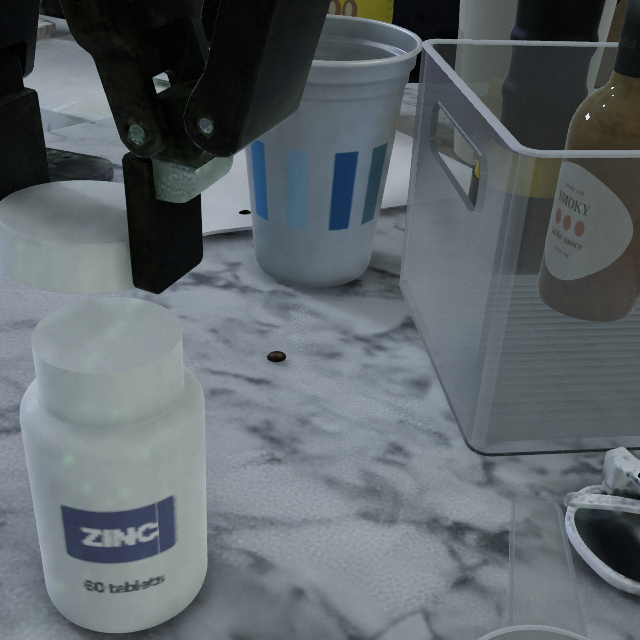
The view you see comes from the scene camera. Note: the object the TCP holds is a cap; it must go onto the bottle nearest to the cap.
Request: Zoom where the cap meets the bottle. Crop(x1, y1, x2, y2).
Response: crop(0, 150, 300, 450)
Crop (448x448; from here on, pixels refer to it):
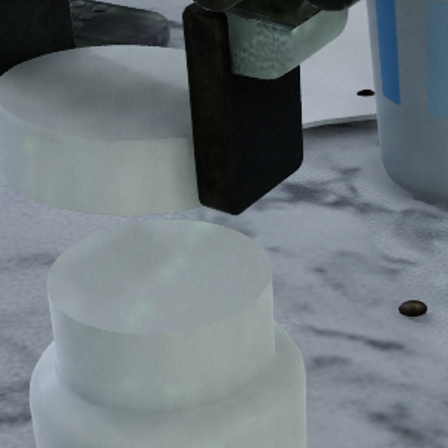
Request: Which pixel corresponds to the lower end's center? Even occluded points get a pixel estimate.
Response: [132, 158]
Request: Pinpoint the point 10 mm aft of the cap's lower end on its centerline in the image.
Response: [130, 107]
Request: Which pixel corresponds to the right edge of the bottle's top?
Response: [272, 262]
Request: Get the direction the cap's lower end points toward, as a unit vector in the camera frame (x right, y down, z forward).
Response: [-0.09, 0.88, 0.46]
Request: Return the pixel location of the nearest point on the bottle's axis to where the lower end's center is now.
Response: [152, 174]
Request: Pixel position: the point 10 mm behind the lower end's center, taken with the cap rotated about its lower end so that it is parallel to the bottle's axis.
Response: [127, 108]
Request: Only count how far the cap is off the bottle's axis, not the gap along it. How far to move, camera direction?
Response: 7 mm toward the camera.
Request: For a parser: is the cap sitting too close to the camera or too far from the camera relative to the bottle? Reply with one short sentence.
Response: It is too far from the camera.
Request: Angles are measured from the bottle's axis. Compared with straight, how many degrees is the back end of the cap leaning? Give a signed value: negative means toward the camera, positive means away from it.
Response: +2°
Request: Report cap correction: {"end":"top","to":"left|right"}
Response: {"end":"top","to":"left"}
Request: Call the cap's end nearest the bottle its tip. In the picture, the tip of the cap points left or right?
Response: left
